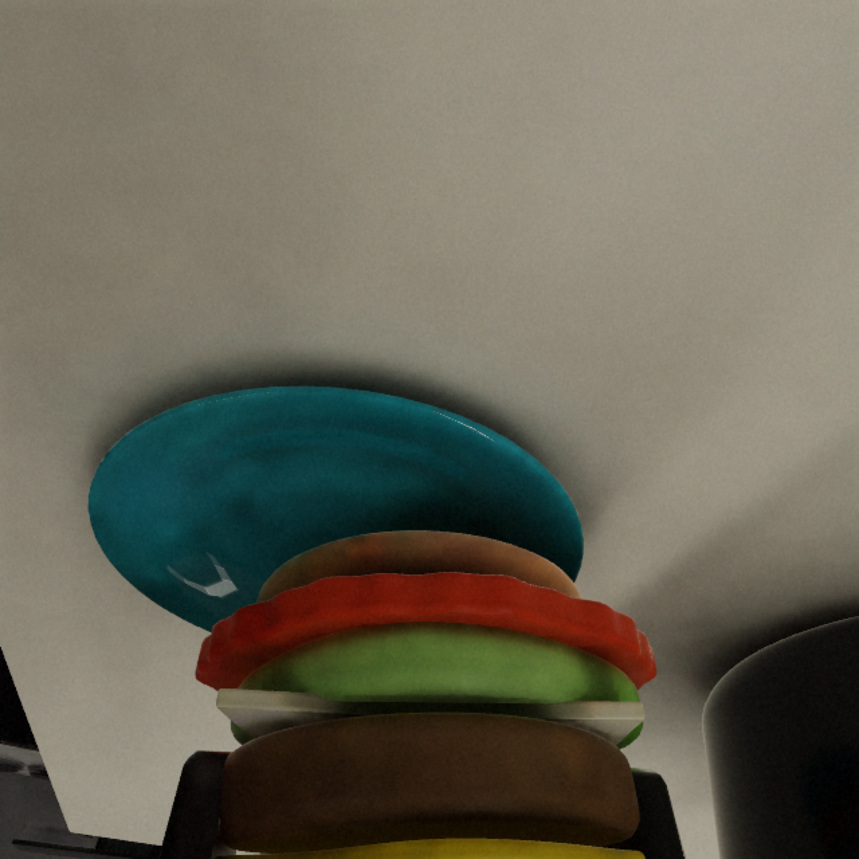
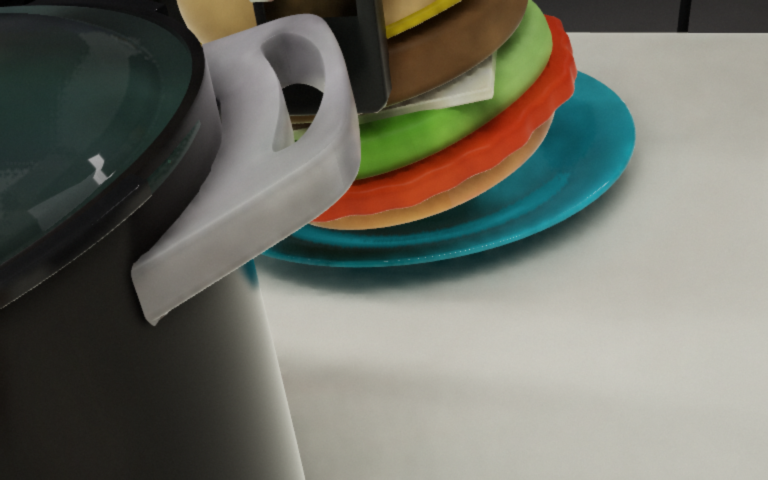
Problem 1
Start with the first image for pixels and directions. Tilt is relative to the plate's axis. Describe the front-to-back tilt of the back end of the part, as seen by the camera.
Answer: Leaning away from the camera
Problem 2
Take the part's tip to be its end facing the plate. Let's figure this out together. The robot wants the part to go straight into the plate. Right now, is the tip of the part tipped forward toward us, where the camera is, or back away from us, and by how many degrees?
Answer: Forward toward us, 6 degrees.
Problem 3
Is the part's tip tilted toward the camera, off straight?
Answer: Yes.
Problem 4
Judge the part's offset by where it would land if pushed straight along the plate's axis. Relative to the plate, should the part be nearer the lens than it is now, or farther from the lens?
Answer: Farther
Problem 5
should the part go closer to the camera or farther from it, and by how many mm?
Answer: farther from the camera, 4.3 mm
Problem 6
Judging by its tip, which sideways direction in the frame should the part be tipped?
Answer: Right
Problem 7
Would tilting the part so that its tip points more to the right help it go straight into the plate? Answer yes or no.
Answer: yes
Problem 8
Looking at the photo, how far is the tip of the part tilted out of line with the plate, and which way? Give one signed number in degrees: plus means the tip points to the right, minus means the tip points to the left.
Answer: -5°
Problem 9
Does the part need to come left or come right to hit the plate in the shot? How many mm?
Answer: Left, 15.8 mm
